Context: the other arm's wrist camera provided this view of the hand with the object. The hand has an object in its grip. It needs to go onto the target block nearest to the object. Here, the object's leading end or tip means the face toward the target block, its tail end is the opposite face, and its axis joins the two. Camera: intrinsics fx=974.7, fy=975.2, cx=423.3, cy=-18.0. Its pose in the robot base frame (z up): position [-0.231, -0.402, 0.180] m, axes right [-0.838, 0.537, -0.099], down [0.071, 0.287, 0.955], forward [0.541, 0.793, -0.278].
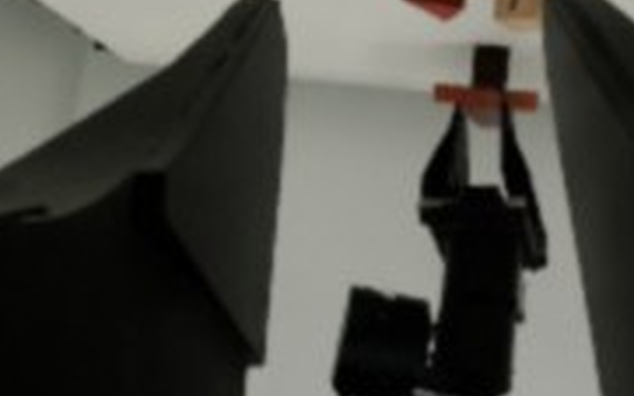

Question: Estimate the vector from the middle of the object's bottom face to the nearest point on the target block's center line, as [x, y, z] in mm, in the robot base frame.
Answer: [2.1, 4.7, 0.0]

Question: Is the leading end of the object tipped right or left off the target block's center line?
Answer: left

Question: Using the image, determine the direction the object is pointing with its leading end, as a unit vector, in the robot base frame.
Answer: [0.10, -0.01, -1.00]

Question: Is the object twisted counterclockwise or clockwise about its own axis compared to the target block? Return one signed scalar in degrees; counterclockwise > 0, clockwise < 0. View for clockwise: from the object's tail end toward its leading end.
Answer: +13
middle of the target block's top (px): (489, 83)
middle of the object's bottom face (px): (487, 100)
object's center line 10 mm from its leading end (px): (487, 112)
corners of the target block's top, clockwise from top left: (471, 78), (508, 81), (505, 88), (470, 85)
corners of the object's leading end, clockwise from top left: (458, 90), (495, 88), (513, 110), (480, 111)

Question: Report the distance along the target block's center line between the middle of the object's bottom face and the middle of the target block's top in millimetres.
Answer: Hard to tell at this size: probably 0 to 58 mm. A closer look would help.
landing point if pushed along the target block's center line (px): (488, 82)
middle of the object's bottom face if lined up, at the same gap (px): (487, 101)
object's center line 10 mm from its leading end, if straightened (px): (486, 112)
